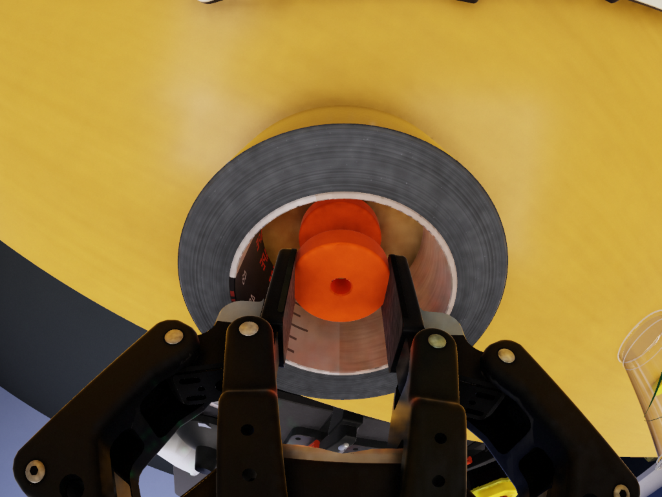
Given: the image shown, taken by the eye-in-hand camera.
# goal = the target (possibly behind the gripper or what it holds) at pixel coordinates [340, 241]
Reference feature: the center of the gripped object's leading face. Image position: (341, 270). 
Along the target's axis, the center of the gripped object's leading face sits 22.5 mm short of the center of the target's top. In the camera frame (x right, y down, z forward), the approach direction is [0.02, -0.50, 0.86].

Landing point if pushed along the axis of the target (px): (340, 241)
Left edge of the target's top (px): (298, 241)
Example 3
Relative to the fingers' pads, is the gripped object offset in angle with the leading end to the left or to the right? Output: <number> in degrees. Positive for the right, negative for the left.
0.0
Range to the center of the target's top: 14.7 cm
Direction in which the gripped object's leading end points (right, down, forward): [0.03, -0.54, 0.84]
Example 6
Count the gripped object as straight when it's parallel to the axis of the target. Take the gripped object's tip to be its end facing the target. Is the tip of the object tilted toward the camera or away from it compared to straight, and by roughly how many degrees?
Toward the camera, 2.6°
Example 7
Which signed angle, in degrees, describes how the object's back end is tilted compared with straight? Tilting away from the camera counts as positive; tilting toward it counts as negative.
+2.6°
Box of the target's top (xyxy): [298, 202, 381, 275]
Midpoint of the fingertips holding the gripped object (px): (340, 273)
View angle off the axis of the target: 28.9°
